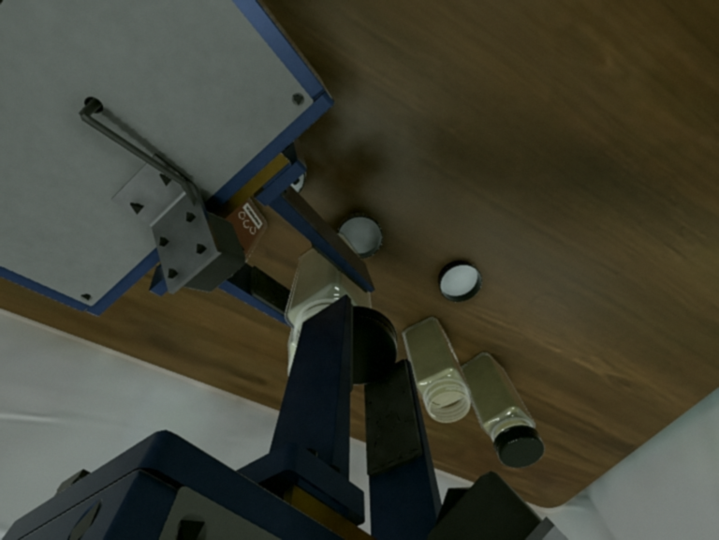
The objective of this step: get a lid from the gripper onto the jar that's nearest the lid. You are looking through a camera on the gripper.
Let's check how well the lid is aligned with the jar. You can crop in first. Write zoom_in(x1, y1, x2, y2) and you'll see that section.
zoom_in(220, 190, 440, 410)
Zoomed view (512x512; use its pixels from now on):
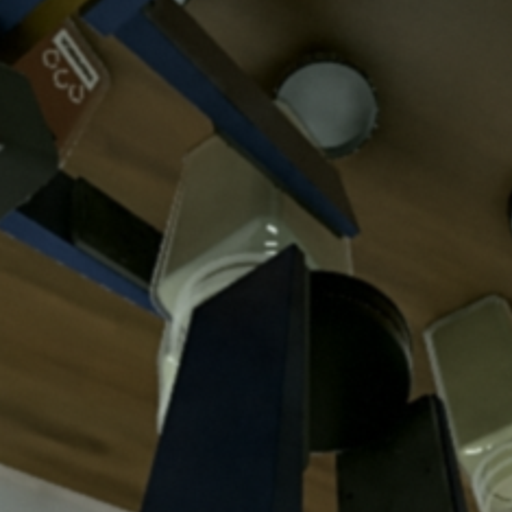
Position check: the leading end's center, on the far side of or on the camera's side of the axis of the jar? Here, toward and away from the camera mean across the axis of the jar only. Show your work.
Leading end at (316, 346), jar at (251, 356)
Gap along the axis ≈ 5.0 mm
Pushed straight on, it lands at (315, 332)
Its miss has a component of 24.6 px towards the camera
Scale that way ≈ 3.68 px/mm
Offset = 24.6 / 3.68 = 6.7 mm
Answer: Camera's side
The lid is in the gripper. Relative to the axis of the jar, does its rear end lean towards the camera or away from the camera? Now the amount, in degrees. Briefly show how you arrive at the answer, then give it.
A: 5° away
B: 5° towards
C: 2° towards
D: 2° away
If it were straight, the lid would be seen about 36° from end-on
It's seen about 41° from end-on
Its rear end leans 41 - 36 = 5° away from the camera, so its leading end points towards the camera
Answer: A
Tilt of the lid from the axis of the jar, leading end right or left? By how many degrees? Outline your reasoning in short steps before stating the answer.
Leading end at (316, 346)
10 mm back along its center line: (315, 378)
If it were straight, that would be at (317, 375)
The difference has a component of 2.3 px left
At about 4.84 px/mm, that's 2.3 / 4.84 = 0.5 mm
Its rear end leans asin(0.5 / 10) = 3° that way, so its leading end points right
Answer: 3° right
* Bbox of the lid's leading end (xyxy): [221, 268, 411, 415]
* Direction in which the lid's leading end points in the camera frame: [0.02, -0.51, 0.86]
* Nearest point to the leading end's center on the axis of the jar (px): (250, 370)
